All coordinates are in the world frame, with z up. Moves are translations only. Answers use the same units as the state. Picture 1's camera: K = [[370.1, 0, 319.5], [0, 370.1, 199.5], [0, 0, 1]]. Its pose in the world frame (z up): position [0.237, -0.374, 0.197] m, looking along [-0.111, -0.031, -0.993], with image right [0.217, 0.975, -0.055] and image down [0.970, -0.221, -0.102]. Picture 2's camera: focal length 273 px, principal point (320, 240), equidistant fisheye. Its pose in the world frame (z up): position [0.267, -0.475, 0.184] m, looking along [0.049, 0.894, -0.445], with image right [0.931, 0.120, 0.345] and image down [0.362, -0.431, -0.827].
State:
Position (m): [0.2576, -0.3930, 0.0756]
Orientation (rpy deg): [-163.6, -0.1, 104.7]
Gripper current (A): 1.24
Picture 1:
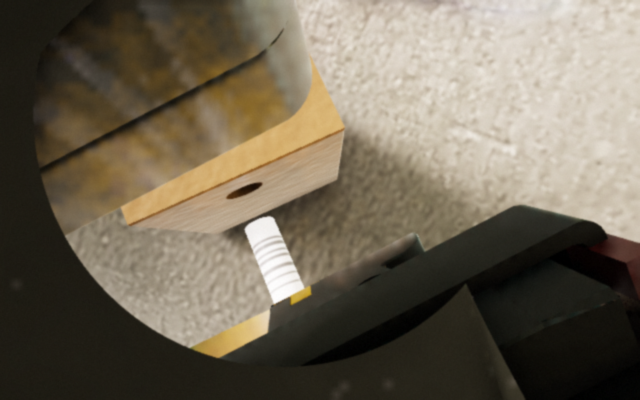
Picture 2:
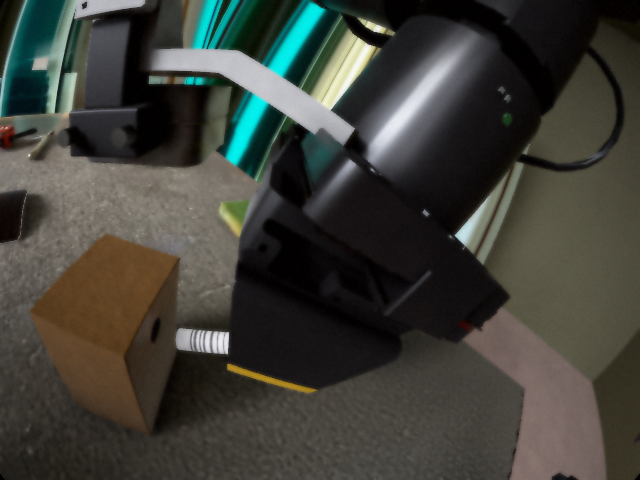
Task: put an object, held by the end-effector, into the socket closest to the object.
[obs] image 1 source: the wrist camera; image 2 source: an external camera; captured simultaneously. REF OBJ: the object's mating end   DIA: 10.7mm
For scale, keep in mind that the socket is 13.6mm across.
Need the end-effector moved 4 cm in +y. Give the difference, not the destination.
[0.0000, 0.0400, 0.0000]
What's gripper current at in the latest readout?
1.24 A
